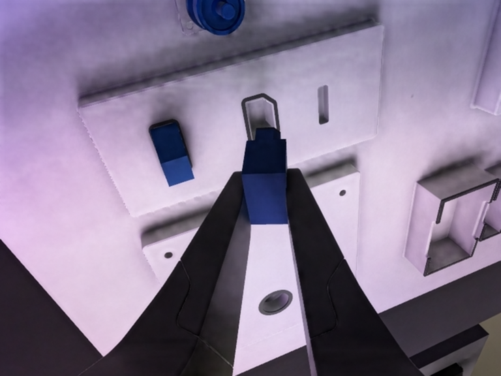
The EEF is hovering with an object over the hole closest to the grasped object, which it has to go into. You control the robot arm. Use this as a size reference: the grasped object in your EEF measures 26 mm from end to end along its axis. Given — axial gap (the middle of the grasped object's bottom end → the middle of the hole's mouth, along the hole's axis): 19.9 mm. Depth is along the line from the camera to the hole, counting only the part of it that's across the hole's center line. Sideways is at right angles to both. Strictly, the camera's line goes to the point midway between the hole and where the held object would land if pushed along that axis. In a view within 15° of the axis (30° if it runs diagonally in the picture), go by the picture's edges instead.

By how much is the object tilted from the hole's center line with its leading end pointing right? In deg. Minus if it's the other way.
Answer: 24
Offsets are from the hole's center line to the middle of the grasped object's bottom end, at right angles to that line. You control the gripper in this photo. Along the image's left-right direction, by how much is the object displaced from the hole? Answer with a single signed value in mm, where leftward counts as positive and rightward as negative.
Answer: +4.1 mm
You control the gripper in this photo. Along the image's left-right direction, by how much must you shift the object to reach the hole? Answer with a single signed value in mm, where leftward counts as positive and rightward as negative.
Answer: -4.1 mm
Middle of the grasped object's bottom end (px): (269, 147)
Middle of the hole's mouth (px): (262, 121)
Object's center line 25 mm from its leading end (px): (266, 198)
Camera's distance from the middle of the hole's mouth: 13.5 cm
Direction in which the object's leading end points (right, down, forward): [0.08, -0.69, 0.72]
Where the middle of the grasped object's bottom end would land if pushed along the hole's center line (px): (251, 125)
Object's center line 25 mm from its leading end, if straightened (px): (301, 185)
